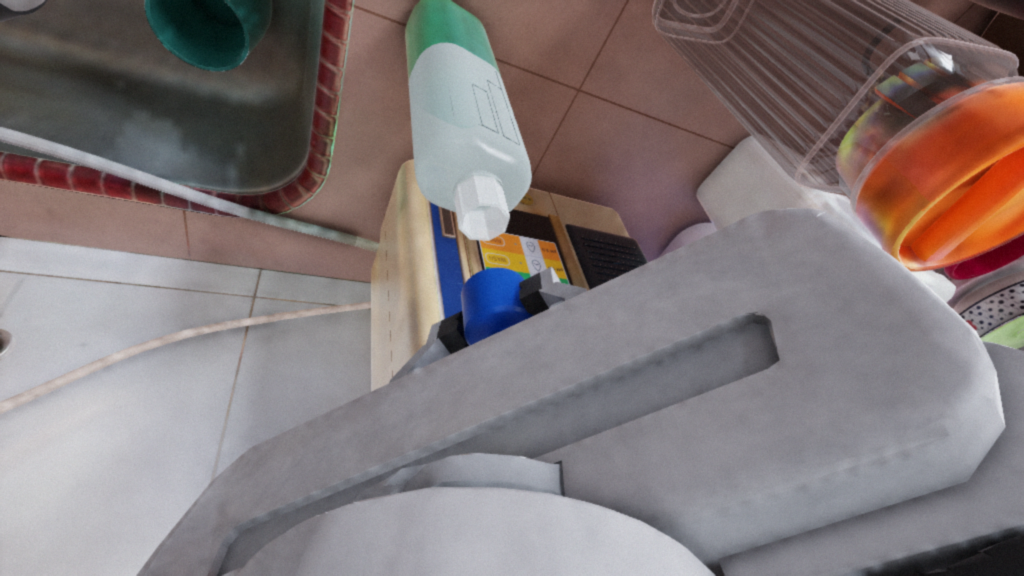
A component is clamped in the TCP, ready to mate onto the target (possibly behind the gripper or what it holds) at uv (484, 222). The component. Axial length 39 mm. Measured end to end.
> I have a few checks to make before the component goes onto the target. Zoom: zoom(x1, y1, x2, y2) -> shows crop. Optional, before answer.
zoom(400, 140, 640, 380)
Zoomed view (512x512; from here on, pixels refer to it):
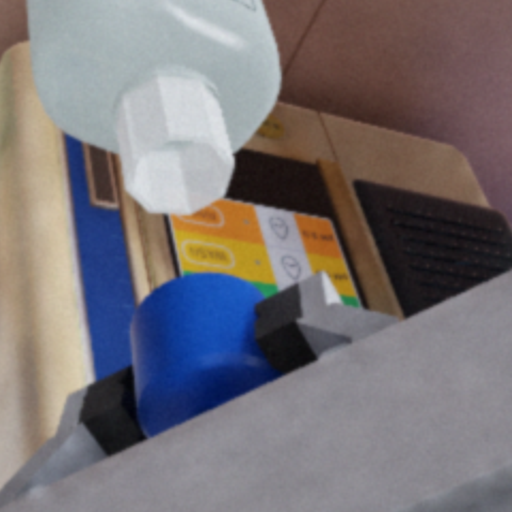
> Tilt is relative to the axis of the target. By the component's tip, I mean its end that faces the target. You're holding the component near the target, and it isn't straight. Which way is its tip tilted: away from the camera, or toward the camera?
away
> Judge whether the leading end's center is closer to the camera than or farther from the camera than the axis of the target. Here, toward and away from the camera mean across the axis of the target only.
Farther
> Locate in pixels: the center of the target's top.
[179, 176]
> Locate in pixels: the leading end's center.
[201, 325]
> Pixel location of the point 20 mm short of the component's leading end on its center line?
[214, 396]
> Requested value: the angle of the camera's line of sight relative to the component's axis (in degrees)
43°
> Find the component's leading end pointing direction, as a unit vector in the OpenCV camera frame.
[-0.14, -0.66, 0.74]
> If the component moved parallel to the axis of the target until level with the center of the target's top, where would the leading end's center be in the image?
[180, 220]
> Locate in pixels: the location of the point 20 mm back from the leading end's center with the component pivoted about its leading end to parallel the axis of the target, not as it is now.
[218, 407]
